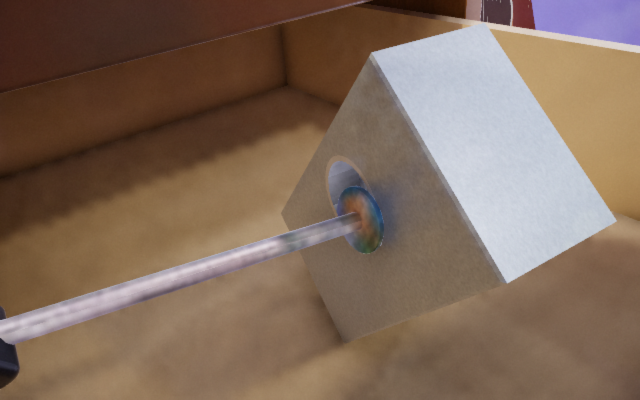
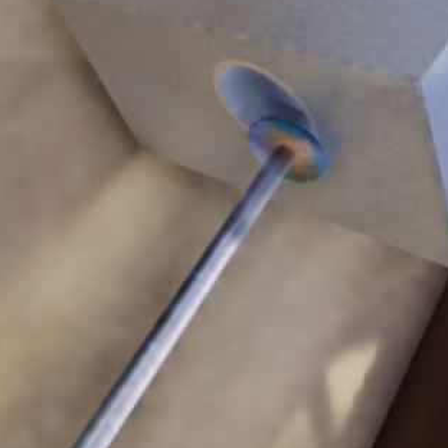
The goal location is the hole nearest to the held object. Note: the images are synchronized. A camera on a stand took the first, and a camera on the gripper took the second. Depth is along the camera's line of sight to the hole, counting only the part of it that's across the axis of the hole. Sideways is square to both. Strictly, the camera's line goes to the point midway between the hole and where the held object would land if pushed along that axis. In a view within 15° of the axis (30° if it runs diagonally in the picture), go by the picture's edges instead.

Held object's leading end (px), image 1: [362, 219]
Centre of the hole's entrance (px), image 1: [350, 201]
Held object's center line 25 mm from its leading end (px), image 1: [283, 244]
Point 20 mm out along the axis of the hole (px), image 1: [290, 225]
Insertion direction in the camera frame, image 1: [0.85, -0.33, 0.40]
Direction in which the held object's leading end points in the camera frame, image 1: [0.83, -0.23, 0.51]
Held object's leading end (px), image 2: [289, 146]
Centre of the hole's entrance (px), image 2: [264, 109]
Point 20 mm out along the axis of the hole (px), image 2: [208, 175]
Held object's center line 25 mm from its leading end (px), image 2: [231, 233]
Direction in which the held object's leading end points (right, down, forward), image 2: [0.44, -0.68, 0.58]
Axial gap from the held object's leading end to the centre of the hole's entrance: 2.4 mm
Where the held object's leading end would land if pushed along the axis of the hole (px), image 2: [295, 139]
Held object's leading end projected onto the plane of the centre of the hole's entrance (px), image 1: [369, 216]

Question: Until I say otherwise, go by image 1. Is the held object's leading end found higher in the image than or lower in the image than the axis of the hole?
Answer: Lower

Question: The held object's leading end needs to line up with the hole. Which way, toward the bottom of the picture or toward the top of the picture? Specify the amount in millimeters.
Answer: 6.0 mm up

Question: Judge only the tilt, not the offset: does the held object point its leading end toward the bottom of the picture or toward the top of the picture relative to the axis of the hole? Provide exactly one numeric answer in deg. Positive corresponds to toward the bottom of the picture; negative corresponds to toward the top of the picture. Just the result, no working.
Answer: 4

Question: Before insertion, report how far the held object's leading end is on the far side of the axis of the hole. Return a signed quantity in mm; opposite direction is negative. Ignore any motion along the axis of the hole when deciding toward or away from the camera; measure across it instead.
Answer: -7.2

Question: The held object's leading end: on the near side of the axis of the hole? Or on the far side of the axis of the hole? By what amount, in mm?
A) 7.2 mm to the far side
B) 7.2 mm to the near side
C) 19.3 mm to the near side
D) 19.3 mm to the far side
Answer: B

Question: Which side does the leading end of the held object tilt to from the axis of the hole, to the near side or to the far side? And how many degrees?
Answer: 7° to the far side

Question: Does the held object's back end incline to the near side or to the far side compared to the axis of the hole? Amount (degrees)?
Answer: 7° to the near side

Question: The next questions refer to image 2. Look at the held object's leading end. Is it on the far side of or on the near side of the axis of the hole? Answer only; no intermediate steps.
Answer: Far side

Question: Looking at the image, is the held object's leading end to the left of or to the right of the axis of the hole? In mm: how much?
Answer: 9.2 mm right

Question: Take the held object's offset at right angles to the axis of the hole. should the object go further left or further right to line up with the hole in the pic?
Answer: further left
